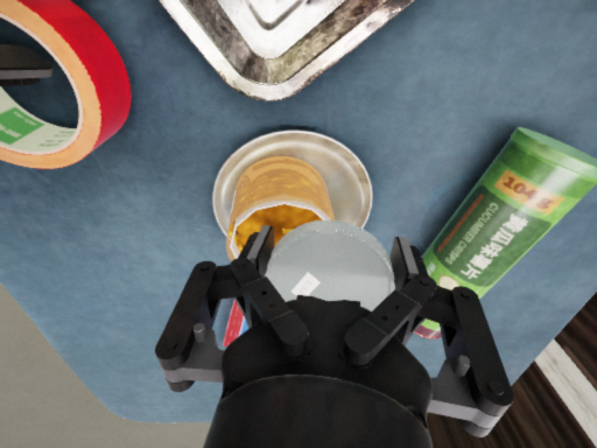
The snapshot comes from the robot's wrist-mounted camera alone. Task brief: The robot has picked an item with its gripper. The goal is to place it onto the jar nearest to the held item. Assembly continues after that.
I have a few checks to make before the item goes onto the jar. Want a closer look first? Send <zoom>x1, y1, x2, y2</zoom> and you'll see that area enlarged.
<zoom>170, 120, 490, 440</zoom>
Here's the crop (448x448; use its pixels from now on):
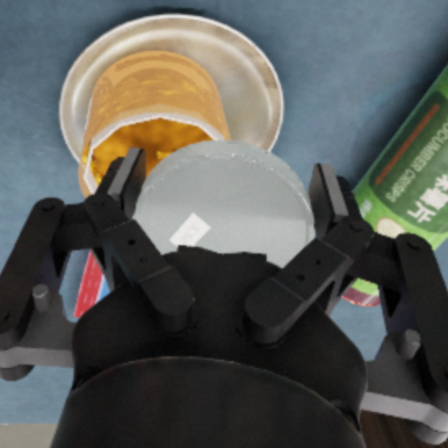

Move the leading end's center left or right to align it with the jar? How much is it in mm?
29.7 mm left

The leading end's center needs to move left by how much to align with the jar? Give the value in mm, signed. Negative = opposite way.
+29.7

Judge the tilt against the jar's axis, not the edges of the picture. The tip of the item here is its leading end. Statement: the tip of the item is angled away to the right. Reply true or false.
true

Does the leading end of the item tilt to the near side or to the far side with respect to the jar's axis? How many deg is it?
15° to the far side

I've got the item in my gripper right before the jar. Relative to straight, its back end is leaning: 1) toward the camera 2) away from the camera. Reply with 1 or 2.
1

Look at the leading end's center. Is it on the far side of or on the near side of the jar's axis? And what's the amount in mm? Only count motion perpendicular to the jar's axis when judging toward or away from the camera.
9.3 mm to the far side

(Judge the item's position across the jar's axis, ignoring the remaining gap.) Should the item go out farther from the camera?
No
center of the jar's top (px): (158, 177)
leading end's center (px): (222, 219)
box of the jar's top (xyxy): [85, 116, 232, 226]
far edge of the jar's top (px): (166, 226)
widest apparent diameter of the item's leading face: 175 px
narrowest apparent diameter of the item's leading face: 147 px
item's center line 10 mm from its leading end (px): (221, 231)
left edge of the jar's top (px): (85, 184)
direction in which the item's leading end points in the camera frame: [0.12, -0.40, 0.91]
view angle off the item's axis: 34°
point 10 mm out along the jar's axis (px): (159, 190)
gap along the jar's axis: 25.0 mm
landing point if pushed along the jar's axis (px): (216, 184)
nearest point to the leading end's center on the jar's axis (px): (159, 212)
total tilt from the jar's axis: 17°
